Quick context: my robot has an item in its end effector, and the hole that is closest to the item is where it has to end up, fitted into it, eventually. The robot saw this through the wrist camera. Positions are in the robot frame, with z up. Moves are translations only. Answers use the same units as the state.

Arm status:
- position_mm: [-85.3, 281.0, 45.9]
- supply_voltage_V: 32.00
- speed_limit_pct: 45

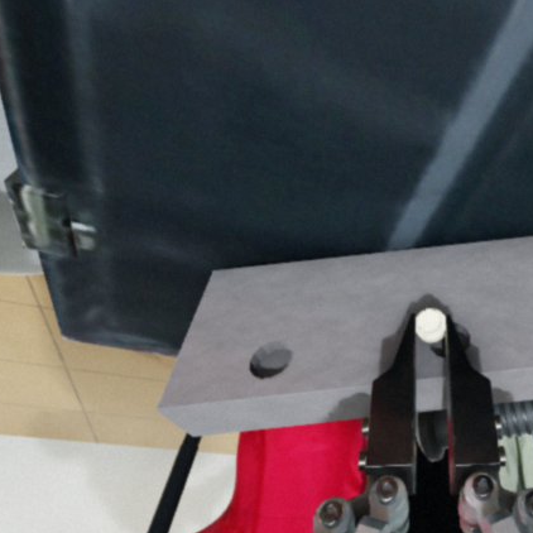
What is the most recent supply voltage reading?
32.00 V
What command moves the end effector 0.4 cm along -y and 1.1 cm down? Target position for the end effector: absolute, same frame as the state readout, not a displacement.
[-85.3, 277.0, 34.9]
